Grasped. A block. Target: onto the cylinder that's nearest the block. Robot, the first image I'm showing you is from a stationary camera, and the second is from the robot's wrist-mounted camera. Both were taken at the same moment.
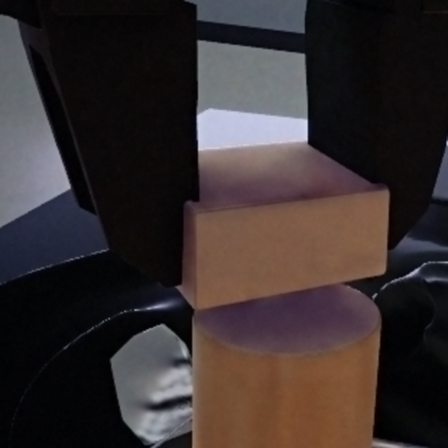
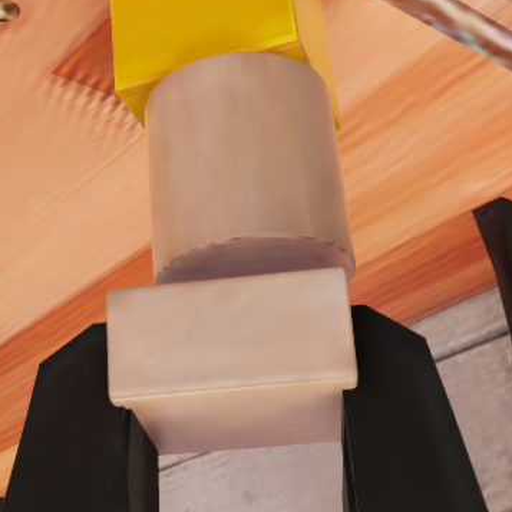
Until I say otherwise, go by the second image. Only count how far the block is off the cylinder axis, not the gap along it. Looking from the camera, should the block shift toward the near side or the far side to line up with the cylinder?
Far side

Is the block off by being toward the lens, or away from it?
Toward the lens, 5.4 mm.

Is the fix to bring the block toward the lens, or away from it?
Away from the lens, 5.4 mm.

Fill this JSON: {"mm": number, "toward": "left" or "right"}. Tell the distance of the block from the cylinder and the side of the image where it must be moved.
{"mm": 3.3, "toward": "right"}

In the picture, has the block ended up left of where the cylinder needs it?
Yes

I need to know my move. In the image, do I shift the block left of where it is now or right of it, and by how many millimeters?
Right of it, 3.3 mm
